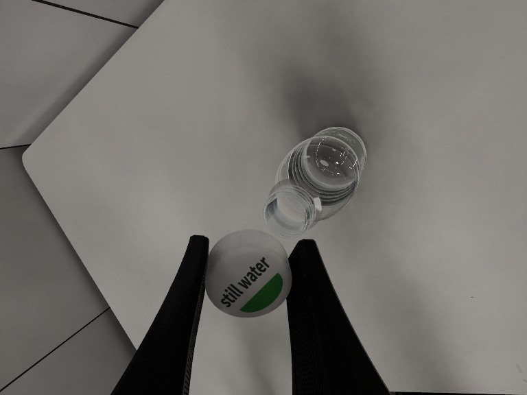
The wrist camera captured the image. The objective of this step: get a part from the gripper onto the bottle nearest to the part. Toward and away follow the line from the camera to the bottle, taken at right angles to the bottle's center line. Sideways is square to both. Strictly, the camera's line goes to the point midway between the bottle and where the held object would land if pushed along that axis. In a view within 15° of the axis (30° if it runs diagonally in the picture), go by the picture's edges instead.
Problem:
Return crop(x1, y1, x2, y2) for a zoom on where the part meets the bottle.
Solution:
crop(160, 160, 330, 330)
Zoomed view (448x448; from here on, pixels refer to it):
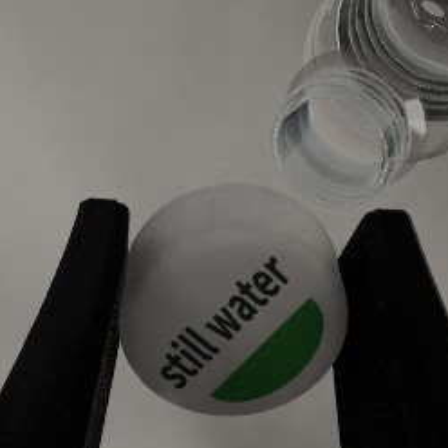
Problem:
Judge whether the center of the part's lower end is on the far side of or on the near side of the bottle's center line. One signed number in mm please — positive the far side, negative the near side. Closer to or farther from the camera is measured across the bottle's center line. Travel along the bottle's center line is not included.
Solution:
2.4
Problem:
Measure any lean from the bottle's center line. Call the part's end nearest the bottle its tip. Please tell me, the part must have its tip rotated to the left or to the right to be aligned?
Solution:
To the right.
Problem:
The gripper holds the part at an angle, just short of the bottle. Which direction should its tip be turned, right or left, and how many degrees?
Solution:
Right, 23 degrees
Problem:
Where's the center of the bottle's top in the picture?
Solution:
(327, 152)
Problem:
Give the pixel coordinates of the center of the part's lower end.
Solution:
(232, 276)
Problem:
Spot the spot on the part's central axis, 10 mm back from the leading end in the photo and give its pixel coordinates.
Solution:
(234, 320)
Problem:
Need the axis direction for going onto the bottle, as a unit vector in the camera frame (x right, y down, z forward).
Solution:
[0.39, -0.32, 0.86]
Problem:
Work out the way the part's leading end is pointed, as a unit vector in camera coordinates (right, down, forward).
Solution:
[-0.08, -0.35, 0.93]
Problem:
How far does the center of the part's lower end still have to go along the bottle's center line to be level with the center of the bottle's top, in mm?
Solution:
42.0 mm
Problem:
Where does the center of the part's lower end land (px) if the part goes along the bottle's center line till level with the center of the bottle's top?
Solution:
(325, 163)
